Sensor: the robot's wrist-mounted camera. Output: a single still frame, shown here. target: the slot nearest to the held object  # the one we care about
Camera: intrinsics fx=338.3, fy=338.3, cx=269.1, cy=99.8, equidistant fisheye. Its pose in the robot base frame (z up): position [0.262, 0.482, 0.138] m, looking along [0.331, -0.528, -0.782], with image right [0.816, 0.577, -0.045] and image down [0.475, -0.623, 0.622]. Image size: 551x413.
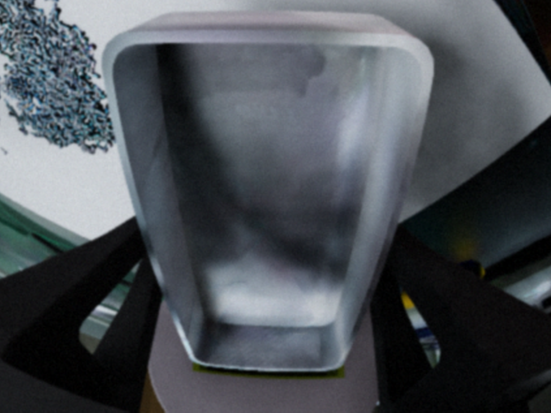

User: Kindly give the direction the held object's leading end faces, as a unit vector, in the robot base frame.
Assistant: [0.56, -0.78, 0.27]

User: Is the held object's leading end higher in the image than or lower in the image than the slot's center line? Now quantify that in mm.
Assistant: 0.0 mm

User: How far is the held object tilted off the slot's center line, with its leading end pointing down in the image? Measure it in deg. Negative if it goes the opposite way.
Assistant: 16

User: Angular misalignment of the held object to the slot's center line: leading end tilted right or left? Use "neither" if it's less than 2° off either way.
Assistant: right

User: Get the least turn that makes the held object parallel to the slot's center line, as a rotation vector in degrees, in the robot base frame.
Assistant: [13, 8, -4]
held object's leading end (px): [267, 346]
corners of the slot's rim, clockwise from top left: [205, 319], [336, 326], [337, 375], [199, 369]
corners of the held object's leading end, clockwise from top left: [207, 319], [330, 324], [334, 370], [198, 364]
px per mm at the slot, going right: 2.0

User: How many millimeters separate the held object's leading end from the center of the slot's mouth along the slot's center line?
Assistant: Can't tell exactly when looking along the axis: about 0 to 20 mm. A look from the side would settle it.
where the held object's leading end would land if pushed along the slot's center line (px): [266, 350]
